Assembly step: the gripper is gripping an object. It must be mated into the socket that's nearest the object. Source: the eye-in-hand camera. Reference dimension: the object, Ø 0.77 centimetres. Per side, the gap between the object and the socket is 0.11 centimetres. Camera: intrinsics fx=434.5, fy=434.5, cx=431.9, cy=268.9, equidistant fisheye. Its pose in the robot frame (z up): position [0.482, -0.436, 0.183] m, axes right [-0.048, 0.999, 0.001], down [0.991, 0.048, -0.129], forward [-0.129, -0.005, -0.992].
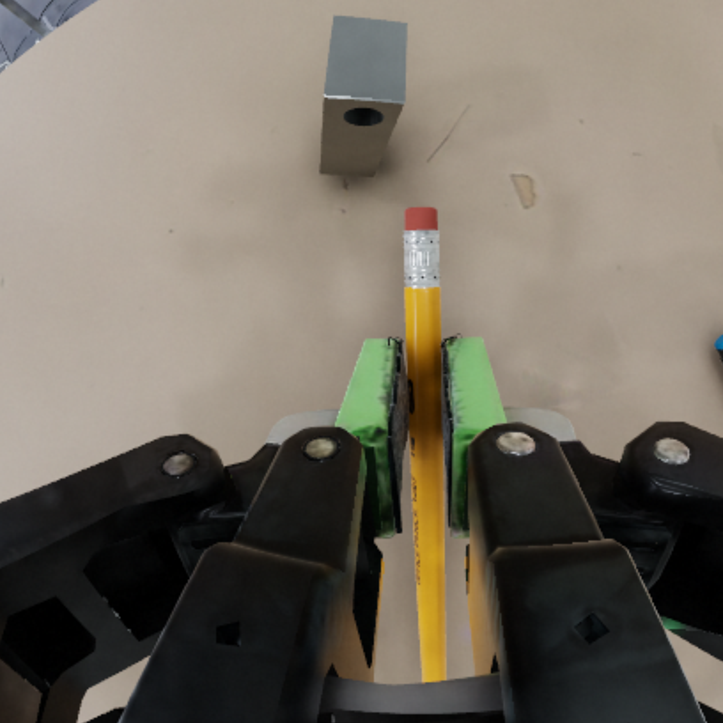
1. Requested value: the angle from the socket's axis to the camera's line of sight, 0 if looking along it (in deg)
63°

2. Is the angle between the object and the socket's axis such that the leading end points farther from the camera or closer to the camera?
closer

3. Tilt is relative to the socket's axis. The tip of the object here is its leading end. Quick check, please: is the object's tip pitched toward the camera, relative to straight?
Yes

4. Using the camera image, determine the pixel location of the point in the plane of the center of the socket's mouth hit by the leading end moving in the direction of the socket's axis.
(421, 104)

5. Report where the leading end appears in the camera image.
(420, 208)

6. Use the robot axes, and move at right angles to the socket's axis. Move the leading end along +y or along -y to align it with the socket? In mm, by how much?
-y, 14 mm

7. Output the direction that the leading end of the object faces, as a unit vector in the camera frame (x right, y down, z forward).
[-0.02, -1.00, -0.03]

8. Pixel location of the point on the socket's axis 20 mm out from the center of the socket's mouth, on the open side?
(359, 194)

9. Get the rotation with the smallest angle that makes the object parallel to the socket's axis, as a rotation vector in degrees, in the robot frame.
[0, -9, -1]

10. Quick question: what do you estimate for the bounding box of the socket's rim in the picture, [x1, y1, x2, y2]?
[343, 107, 383, 126]

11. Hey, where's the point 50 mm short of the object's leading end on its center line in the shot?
(426, 433)

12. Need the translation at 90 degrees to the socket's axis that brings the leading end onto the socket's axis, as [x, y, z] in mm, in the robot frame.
[0.7, -14.1, -5.6]

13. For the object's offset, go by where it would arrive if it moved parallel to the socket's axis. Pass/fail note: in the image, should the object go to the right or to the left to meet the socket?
To the left

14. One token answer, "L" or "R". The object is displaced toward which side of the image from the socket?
R

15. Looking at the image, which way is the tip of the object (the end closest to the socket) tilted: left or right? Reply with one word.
left

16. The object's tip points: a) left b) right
a

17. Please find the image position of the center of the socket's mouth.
(363, 117)

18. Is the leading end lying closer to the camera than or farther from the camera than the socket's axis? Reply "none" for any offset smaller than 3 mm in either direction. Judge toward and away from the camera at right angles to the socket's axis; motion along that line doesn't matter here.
closer

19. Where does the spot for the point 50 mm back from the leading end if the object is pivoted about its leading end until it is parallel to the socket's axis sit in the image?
(421, 445)

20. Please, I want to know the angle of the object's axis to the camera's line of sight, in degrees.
83°
